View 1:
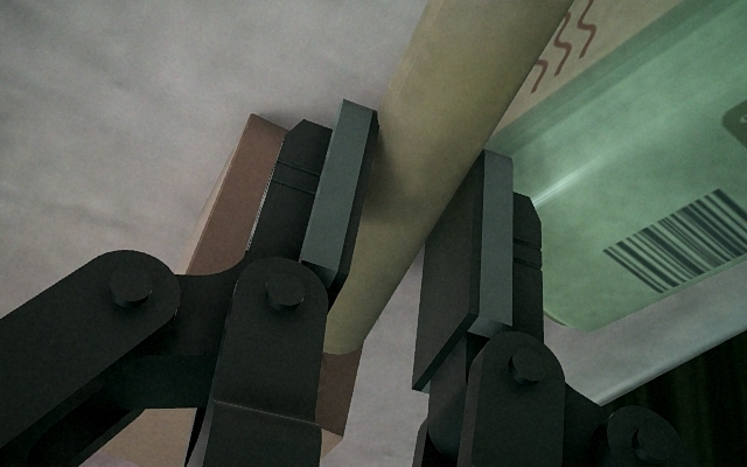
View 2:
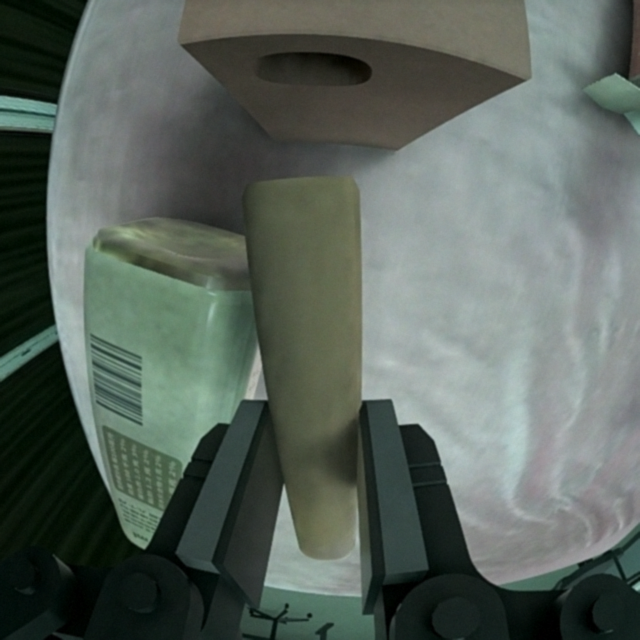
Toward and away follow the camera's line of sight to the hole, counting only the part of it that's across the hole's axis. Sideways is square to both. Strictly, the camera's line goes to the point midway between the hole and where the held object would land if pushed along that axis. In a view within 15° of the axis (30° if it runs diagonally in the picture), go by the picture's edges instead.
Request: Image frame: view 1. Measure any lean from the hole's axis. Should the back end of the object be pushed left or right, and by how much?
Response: Right, 7°

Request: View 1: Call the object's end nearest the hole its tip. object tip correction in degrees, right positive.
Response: -7

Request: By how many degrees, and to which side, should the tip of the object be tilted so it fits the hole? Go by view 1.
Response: 7° to the left
